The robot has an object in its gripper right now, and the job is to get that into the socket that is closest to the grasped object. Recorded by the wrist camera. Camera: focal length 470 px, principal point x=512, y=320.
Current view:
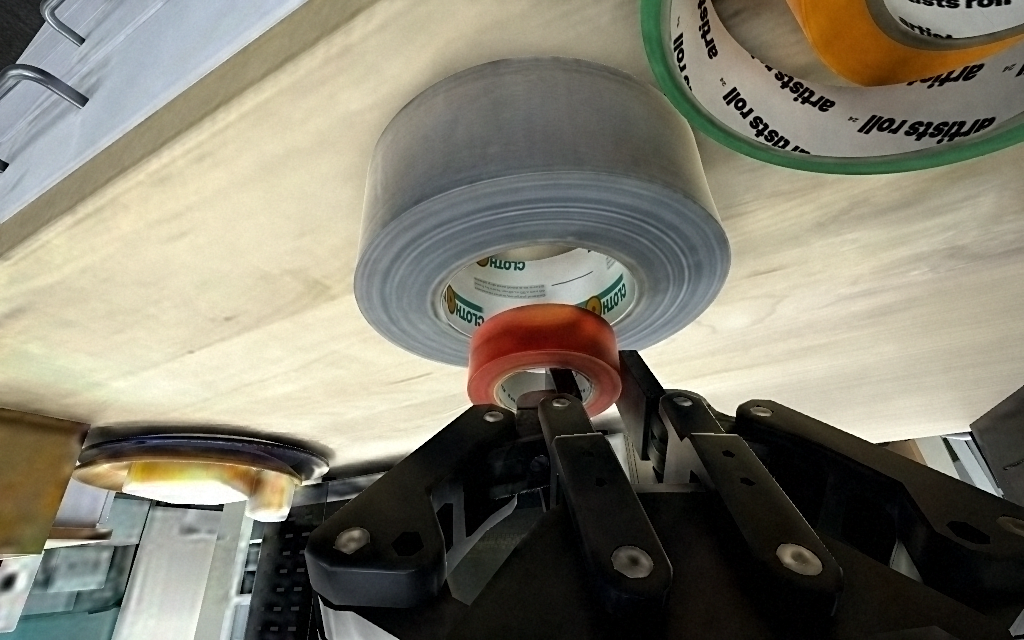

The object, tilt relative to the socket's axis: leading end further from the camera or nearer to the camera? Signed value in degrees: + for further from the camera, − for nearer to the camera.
10.4

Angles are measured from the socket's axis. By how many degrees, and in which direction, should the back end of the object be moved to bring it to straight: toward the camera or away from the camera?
10.4°, away from the camera

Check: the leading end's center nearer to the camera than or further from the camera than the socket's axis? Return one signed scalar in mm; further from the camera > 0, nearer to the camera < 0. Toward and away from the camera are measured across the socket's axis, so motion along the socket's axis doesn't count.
1

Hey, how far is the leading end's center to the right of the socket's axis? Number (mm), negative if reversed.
0
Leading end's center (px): x=542, y=349
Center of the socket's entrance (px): x=538, y=304
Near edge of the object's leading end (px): x=539, y=301
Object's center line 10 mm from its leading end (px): x=544, y=372
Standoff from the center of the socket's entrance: 18 mm
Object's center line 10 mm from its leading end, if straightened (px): x=544, y=374
